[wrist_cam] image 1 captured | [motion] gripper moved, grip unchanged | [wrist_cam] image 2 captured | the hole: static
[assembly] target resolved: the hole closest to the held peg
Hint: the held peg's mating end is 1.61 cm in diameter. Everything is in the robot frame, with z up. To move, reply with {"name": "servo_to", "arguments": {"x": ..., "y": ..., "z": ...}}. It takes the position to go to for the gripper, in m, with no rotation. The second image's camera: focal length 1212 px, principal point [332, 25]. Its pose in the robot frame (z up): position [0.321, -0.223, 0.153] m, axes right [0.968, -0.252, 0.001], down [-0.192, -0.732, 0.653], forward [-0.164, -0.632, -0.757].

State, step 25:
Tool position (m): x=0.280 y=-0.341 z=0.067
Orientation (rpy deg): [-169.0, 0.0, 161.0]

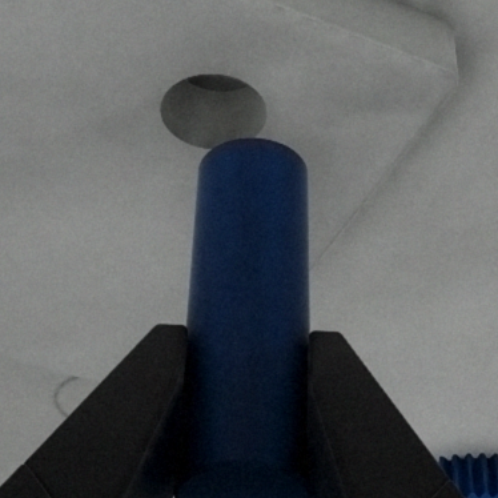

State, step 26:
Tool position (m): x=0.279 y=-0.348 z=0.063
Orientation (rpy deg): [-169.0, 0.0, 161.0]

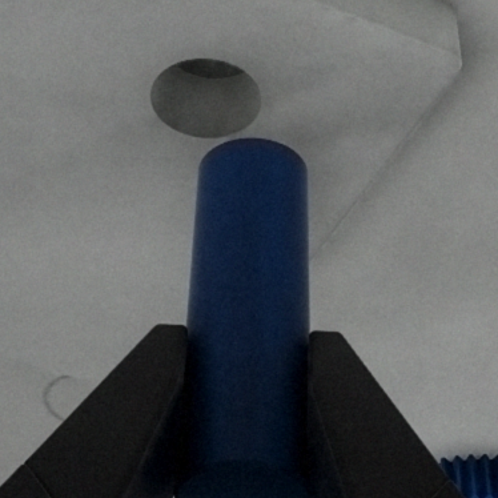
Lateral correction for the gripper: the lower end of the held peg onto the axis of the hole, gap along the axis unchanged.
{"name": "servo_to", "arguments": {"x": 0.272, "y": -0.344, "z": 0.063}}
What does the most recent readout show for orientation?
[-169.0, 0.0, 161.0]
